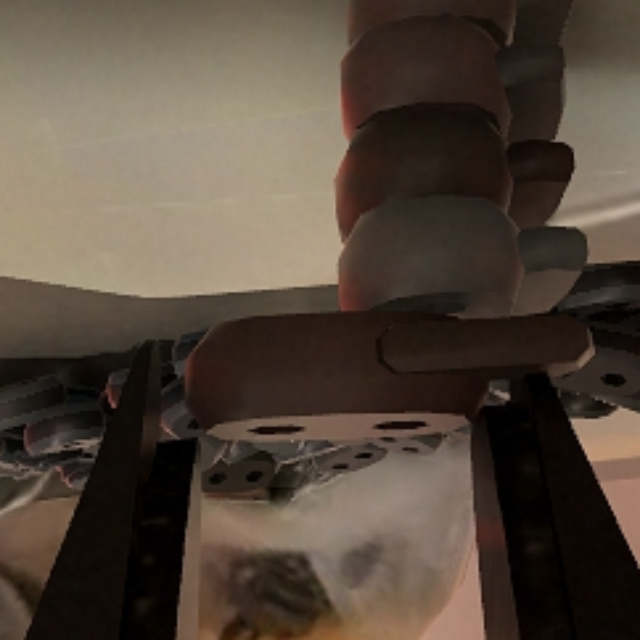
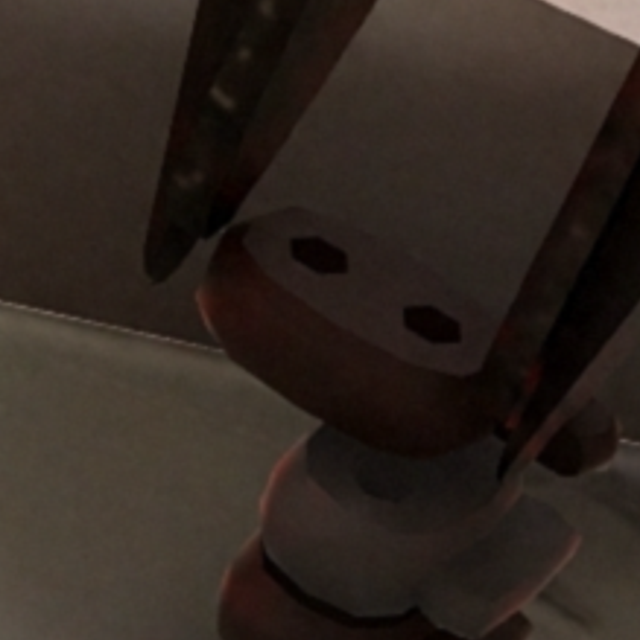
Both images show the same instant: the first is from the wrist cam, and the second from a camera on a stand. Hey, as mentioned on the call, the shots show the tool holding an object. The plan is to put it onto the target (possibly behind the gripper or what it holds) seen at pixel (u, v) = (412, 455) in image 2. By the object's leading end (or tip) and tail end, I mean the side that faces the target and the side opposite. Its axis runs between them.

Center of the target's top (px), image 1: [431, 324]
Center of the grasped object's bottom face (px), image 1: [335, 330]
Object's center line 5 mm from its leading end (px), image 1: [338, 397]
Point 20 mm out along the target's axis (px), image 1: [455, 597]
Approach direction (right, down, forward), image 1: [-0.07, -0.93, 0.36]
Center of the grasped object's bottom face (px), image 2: [339, 374]
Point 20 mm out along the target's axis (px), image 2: [526, 220]
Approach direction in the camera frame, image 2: [-0.32, 0.77, 0.55]
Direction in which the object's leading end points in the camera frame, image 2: [-0.30, 0.78, 0.55]
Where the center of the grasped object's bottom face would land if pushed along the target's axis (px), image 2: [335, 381]
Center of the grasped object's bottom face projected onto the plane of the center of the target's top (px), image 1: [335, 322]
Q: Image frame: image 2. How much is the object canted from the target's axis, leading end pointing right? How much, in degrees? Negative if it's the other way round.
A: 1
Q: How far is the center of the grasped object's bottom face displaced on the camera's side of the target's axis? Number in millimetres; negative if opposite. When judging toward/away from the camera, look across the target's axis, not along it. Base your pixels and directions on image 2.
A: -4.2
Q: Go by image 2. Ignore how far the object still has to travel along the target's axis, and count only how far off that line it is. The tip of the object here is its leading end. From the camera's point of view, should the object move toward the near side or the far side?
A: Toward the near side.
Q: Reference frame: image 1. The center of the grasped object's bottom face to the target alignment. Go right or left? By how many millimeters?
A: Right, 7.3 mm
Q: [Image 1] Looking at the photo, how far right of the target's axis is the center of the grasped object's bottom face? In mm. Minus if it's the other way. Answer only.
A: -7.3
